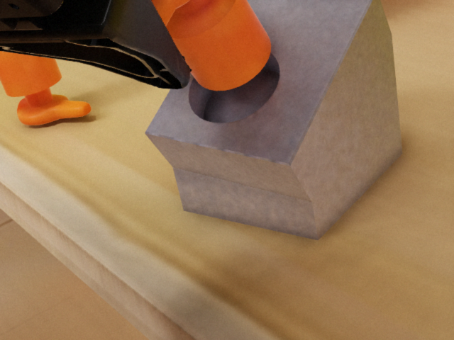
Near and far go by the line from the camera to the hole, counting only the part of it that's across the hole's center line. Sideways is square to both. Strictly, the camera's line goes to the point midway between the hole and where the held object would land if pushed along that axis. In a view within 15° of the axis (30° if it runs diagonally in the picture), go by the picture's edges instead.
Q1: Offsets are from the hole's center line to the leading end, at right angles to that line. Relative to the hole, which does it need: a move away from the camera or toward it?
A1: toward

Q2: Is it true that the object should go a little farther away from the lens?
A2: No

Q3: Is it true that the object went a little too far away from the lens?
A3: Yes
